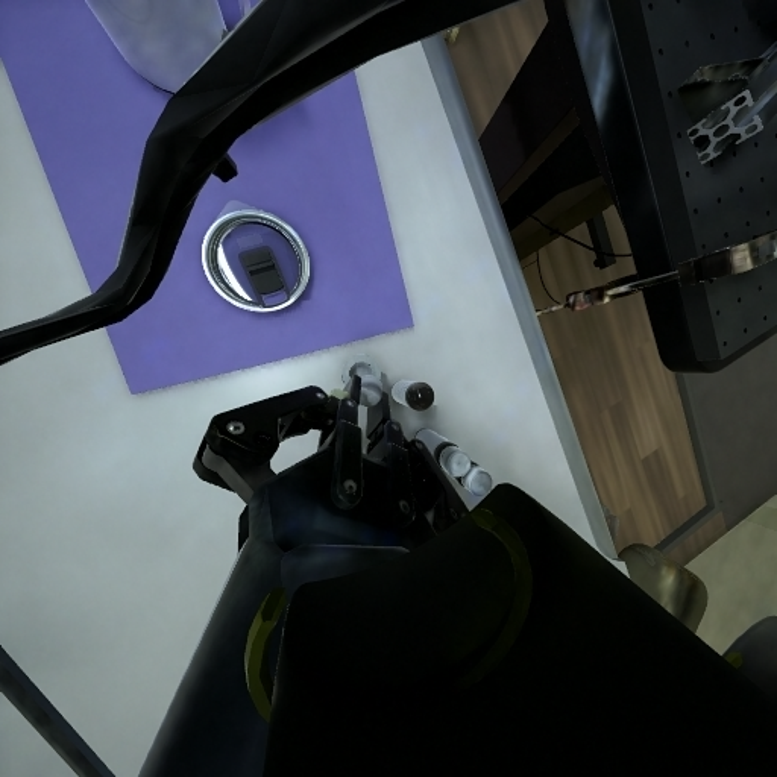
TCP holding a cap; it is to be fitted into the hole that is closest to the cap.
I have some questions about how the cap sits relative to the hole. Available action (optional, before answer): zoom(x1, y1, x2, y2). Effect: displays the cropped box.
zoom(300, 300, 460, 460)
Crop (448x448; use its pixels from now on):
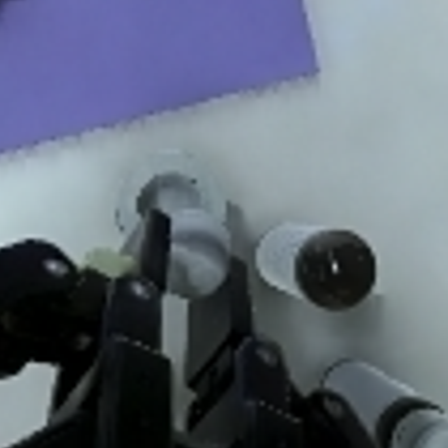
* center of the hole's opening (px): (172, 206)
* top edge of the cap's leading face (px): (191, 208)
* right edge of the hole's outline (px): (206, 206)
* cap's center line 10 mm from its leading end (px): (191, 261)
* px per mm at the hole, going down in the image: 3.1
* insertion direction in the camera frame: [-0.21, -0.06, 0.98]
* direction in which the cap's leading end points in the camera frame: [-0.04, -0.53, 0.85]
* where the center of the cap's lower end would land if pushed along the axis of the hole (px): (181, 237)

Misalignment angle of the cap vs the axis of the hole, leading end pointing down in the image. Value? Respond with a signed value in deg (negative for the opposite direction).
-28

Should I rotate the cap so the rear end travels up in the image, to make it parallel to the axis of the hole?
yes

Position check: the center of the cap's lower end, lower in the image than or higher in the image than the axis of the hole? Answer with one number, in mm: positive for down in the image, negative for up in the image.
10.0

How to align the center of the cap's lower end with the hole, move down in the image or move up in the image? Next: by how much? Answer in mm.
up, 10.0 mm
